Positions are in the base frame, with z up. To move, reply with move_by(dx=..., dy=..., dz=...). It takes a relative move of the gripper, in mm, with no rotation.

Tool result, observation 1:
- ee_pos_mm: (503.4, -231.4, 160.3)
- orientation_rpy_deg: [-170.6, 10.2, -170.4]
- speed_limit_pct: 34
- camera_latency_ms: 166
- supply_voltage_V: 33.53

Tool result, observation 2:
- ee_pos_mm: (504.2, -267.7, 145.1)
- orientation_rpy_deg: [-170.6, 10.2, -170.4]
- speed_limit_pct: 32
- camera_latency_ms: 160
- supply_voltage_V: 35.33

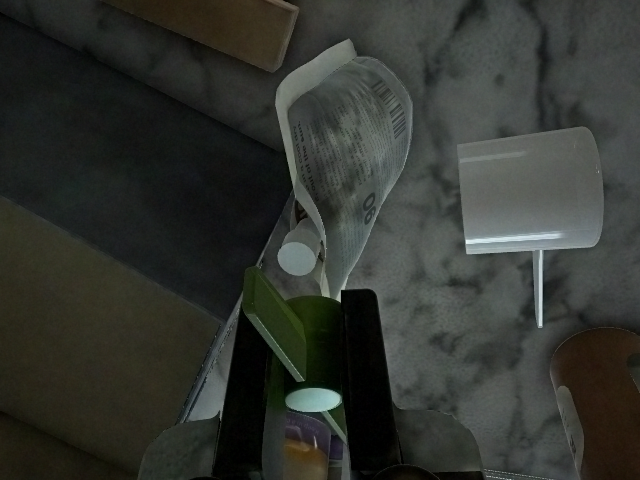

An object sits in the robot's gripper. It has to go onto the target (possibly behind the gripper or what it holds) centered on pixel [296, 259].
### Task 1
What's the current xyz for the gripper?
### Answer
(504.2, -267.7, 145.1)
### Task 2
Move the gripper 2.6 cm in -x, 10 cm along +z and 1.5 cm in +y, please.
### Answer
move_by(dx=-26.0, dy=15.0, dz=100.0)
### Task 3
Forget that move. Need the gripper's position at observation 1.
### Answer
(503.4, -231.4, 160.3)
